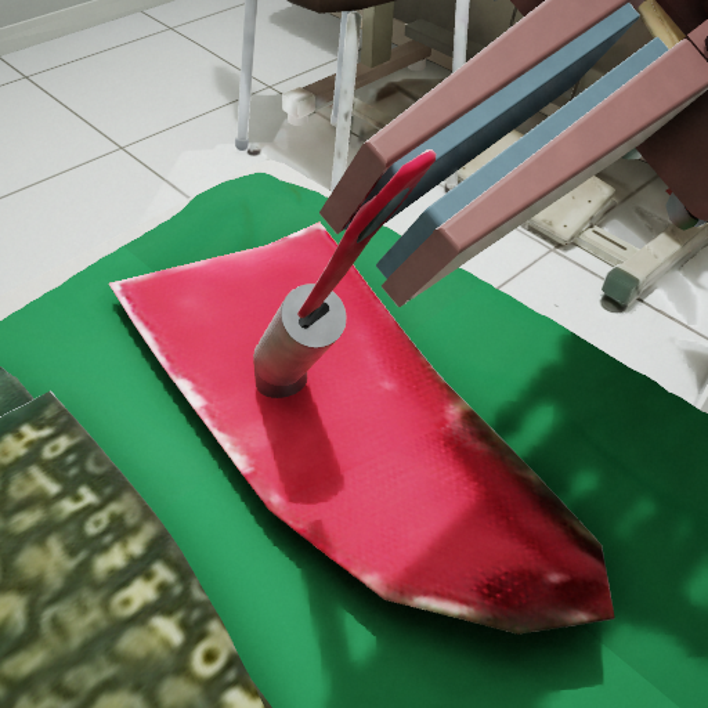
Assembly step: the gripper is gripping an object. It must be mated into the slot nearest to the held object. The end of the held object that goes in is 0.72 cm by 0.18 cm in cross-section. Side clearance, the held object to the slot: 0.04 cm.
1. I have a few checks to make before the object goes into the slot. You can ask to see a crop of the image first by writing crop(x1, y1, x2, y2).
crop(220, 230, 360, 370)
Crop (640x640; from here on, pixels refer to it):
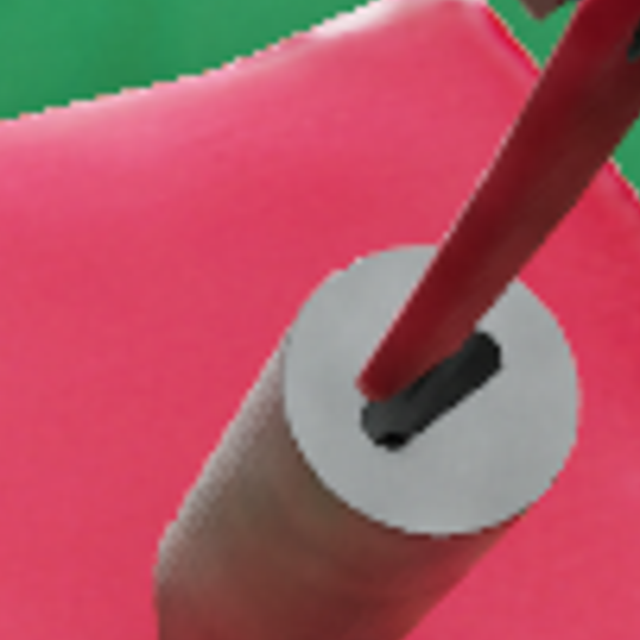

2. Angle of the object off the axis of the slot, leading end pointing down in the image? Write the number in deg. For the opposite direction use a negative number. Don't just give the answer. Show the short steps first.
Leading end at [404, 366]
30 mm back along its center line: [572, 133]
If it were straight, that would be at [577, 130]
The difference has a component of 3.9 px down in the image
At about 25.6 px/mm, that's 3.9 / 25.6 = 0.2 mm
Its back end leans asin(0.2 / 30) = 0° that way
Answer: 0

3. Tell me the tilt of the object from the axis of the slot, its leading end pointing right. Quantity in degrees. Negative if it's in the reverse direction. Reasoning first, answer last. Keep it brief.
Leading end at [404, 366]
30 mm back along its center line: [572, 133]
If it were straight, that would be at [577, 130]
The difference has a component of 5.2 px left
At about 26.74 px/mm, that's 5.2 / 26.74 = 0.2 mm
Its back end leans asin(0.2 / 30) = 0° that way
Answer: 0

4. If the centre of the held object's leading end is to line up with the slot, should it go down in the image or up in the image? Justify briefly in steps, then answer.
Leading end at [404, 366], slot at [432, 389]
Gap along the axis ≈ 10.5 mm
Pushed straight in, it lands at [358, 430]
Its miss has a component of 47.1 px down in the image
Scale that way ≈ 20.11 px/mm
Offset = 47.1 / 20.11 = 2.3 mm
Answer: Up

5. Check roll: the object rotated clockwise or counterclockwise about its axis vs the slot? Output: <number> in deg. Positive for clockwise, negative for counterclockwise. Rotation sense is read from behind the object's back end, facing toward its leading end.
0
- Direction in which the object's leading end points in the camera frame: [-0.26, 0.23, 0.94]
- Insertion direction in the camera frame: [-0.26, 0.24, 0.94]
